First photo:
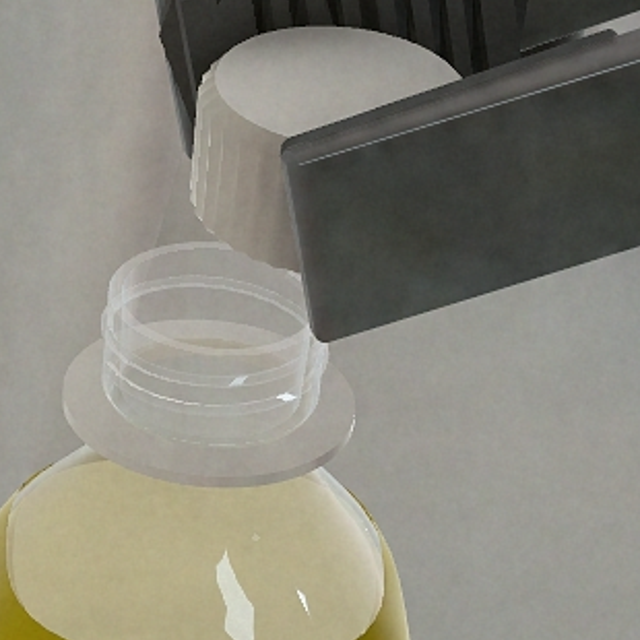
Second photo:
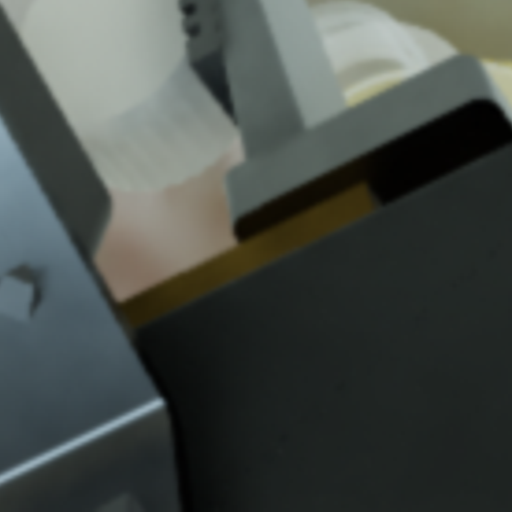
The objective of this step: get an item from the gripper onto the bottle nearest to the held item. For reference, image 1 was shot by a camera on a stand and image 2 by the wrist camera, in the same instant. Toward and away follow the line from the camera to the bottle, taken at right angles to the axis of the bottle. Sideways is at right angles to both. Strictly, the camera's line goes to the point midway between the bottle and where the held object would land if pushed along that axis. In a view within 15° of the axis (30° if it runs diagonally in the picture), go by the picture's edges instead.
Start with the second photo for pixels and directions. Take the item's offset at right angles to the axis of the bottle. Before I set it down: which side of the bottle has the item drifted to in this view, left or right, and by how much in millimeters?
Left, 17.1 millimeters
